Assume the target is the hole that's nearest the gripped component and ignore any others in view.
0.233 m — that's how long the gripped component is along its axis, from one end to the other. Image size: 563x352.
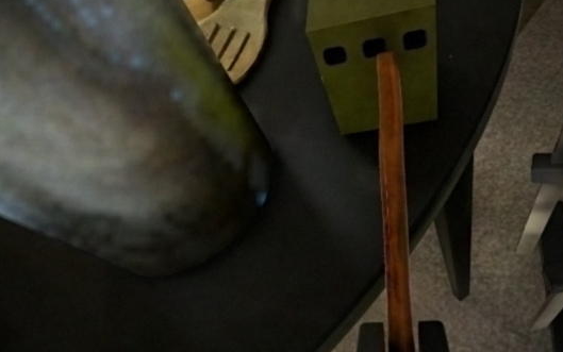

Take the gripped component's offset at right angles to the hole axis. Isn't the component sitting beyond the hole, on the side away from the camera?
No
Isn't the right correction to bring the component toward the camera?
No
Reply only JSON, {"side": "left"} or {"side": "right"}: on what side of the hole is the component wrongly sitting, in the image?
{"side": "right"}
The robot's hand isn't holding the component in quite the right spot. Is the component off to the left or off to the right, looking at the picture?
It's off to the right.
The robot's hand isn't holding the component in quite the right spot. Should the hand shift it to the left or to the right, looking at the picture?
It should shift it to the left.
